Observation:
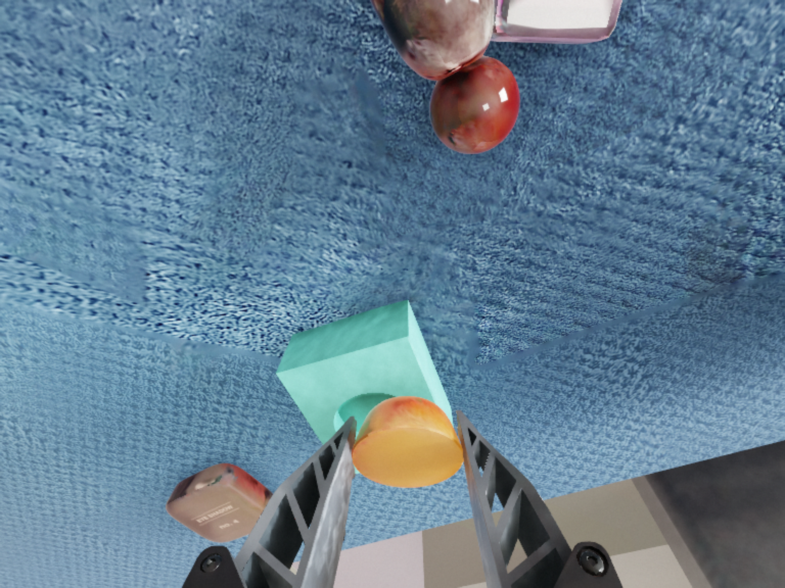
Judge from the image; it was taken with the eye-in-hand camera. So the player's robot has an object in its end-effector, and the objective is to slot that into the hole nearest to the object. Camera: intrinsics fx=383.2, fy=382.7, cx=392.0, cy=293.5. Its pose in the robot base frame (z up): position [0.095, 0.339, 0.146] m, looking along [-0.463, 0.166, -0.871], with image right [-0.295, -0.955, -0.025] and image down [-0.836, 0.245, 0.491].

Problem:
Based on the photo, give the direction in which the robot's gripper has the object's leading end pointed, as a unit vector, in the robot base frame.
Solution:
[0.12, -0.03, -0.99]
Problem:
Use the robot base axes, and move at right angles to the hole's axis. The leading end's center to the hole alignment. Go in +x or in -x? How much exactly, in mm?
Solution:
-x, 13.8 mm
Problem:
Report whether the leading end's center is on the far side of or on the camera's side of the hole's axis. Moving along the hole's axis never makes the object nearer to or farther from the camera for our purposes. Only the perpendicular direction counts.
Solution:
camera's side
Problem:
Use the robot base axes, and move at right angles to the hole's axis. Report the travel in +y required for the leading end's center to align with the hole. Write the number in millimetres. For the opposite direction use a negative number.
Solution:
17.6
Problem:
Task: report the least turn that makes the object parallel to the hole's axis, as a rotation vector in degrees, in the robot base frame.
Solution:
[2, 7, 0]
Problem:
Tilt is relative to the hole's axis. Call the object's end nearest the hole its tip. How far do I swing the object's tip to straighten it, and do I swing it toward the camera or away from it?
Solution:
7°, away from the camera
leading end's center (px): [406, 419]
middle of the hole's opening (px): [377, 425]
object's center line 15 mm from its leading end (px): [407, 456]
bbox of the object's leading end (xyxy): [366, 394, 447, 442]
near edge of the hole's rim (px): [377, 392]
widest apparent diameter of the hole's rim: 87 px
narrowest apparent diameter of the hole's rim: 60 px
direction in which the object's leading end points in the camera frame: [0.02, -0.60, 0.80]
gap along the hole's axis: 13.5 mm
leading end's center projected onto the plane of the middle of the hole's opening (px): [406, 394]
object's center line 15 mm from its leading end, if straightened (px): [407, 452]
